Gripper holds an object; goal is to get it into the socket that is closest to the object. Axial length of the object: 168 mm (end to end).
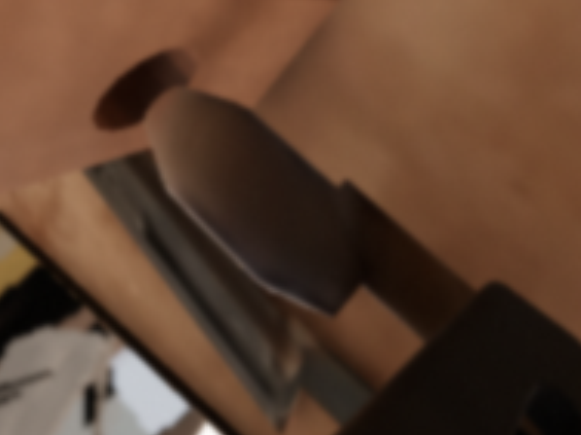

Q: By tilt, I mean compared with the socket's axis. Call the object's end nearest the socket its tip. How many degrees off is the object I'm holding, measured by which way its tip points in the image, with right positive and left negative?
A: -8°
